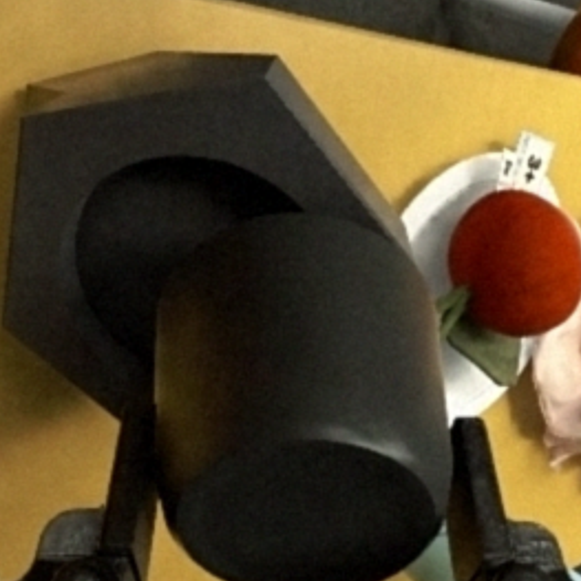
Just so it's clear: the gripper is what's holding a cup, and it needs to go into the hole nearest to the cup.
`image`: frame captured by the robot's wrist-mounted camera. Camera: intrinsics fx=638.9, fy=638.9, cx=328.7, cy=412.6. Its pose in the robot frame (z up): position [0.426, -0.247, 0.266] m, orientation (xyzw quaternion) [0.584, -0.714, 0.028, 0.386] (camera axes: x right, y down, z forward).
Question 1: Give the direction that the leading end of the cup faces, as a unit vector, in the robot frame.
[0.19, -0.53, -0.82]
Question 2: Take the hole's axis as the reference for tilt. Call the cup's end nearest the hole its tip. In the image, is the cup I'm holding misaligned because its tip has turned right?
No
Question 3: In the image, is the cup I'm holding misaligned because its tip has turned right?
No
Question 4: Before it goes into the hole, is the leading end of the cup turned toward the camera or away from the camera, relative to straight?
toward
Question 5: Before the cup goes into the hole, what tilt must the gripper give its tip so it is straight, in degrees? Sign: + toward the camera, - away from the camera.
-6°
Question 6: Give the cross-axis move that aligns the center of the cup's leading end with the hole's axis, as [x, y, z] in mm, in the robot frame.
[10.0, 23.6, -16.3]
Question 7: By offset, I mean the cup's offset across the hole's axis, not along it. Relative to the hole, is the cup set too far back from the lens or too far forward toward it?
Too far back from the lens, 1 mm.
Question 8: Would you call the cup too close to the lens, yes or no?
No
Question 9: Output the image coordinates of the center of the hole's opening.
[201, 297]
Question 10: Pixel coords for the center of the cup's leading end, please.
[299, 339]
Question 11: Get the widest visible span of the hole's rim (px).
290 px
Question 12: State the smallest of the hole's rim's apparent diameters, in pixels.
243 px
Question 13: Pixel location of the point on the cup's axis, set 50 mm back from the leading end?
[302, 464]
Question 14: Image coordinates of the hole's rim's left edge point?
[58, 261]
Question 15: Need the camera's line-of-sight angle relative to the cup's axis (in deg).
36°
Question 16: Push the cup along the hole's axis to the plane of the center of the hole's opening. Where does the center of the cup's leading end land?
[300, 326]
